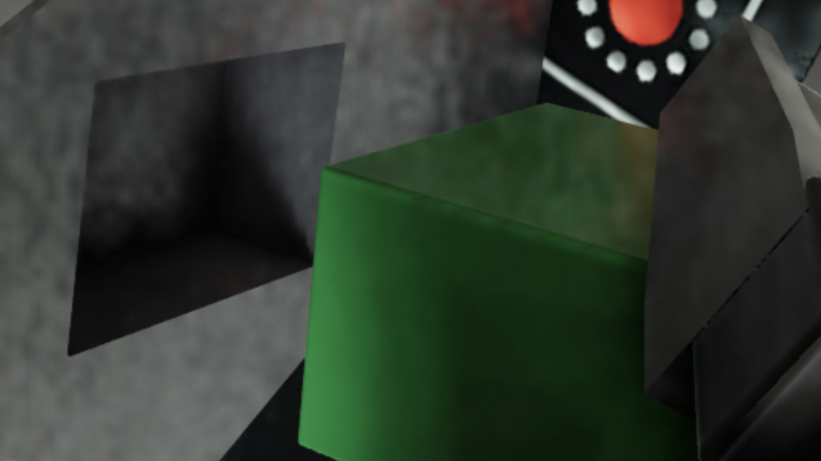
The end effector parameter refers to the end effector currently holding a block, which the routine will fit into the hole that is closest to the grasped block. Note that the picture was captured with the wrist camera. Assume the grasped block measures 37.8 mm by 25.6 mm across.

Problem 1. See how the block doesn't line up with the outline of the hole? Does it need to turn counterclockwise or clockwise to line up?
clockwise
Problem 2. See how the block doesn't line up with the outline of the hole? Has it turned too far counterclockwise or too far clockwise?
counterclockwise
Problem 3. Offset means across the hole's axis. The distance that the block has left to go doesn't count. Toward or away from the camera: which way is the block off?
Away from the camera
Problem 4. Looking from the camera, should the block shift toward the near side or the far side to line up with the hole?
Near side
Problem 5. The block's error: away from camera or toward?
Away from the camera.
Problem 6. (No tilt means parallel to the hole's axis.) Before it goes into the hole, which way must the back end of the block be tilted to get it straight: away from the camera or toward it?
The back end must be tilted 3° away from the camera.
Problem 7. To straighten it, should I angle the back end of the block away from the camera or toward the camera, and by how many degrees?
Away from the camera, 3 degrees
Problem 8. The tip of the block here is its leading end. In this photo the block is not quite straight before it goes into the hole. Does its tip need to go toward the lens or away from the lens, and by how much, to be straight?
Toward the lens, 3°
